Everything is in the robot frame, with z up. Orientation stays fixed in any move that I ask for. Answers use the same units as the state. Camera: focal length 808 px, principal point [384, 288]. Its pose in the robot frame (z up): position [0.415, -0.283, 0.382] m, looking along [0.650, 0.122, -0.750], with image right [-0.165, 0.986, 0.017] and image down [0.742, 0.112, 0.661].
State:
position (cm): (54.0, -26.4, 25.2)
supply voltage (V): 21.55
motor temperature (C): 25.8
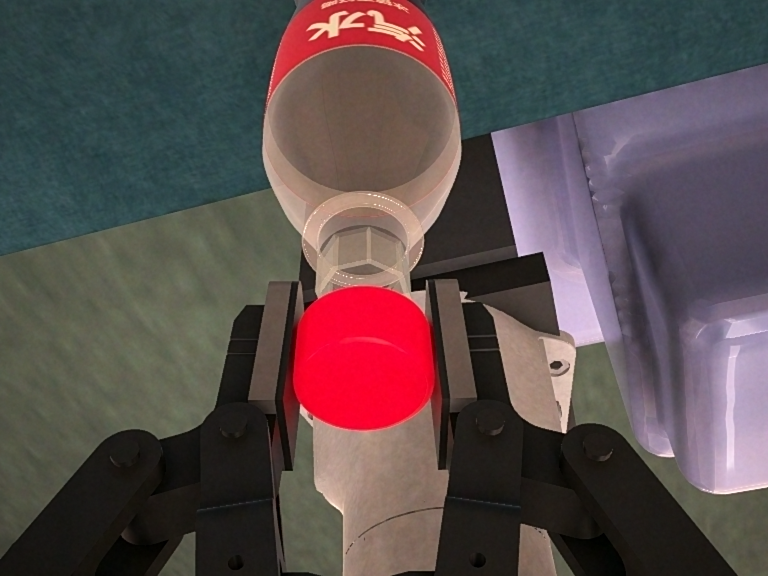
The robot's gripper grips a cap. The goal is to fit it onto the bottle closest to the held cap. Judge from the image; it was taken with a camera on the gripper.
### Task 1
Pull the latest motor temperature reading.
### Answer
25.8 C
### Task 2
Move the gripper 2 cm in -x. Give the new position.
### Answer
(52.0, -26.4, 25.2)
